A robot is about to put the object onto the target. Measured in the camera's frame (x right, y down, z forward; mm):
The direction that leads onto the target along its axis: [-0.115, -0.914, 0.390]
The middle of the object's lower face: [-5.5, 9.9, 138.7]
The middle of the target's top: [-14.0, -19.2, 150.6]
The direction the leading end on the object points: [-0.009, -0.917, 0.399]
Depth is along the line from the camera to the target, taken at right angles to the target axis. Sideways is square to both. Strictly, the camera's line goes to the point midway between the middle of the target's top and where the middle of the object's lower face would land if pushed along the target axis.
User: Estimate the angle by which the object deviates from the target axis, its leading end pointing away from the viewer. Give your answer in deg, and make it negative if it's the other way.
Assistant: 0

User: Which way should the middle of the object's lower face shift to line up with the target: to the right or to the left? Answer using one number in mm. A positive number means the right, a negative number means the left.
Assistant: -5

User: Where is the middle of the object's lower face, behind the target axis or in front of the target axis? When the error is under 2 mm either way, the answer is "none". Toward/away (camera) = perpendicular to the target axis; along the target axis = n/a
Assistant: none

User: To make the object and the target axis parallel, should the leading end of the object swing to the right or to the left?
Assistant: Left
